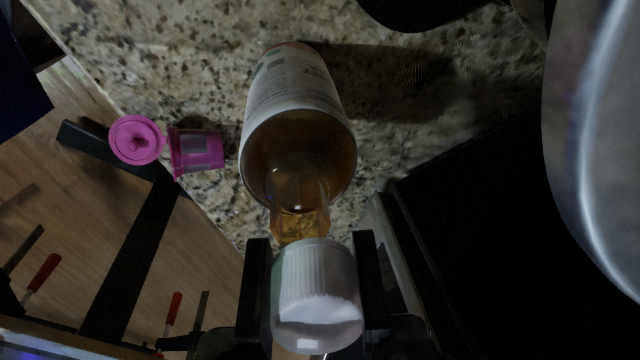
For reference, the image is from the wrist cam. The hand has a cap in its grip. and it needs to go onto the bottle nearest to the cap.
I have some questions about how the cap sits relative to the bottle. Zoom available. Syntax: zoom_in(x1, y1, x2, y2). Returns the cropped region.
zoom_in(200, 120, 440, 360)
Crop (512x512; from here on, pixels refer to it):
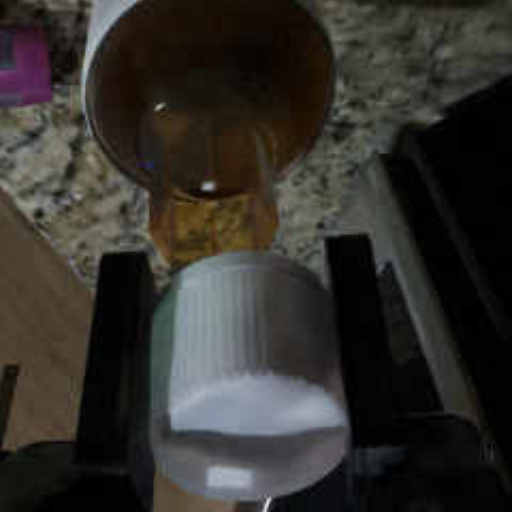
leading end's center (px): (241, 316)
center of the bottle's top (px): (214, 229)
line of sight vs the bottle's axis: 40°
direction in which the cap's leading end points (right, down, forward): [-0.10, -0.57, 0.82]
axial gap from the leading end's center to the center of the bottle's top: 24.6 mm
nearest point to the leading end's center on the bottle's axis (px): (222, 321)
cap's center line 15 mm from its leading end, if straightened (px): (249, 388)
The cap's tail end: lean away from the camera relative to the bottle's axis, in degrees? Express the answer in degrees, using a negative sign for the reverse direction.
2
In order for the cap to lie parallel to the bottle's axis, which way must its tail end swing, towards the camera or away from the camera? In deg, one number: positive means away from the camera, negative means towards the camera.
-2
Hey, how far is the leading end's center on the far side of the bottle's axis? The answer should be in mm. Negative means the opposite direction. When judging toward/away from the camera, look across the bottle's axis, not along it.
-0.8
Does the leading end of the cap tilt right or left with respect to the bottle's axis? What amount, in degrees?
0°
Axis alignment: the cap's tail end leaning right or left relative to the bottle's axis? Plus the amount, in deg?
0°
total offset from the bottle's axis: 3.4 mm
